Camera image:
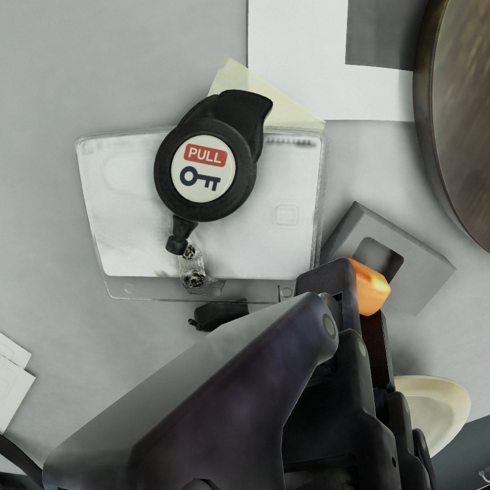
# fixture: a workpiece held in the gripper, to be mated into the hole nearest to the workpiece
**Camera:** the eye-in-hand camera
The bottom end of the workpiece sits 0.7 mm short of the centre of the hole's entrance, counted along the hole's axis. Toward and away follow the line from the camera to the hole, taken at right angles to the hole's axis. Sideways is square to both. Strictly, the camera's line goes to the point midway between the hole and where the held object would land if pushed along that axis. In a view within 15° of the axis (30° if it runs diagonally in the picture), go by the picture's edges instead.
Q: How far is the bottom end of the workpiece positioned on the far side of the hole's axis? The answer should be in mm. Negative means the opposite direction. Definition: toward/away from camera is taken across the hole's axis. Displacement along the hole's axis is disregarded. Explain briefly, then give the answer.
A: Leading end at (356, 279), hole at (375, 264)
Gap along the axis ≈ 0.7 mm
Pushed straight in, it lands at (355, 278)
Its miss has a component of 2.1 px away from the camera
Scale that way ≈ 1.9 px/mm
Offset = 2.1 / 1.9 = 1.1 mm
Final answer: +1.1
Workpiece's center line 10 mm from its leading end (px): (363, 294)
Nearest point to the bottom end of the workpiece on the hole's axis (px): (376, 265)
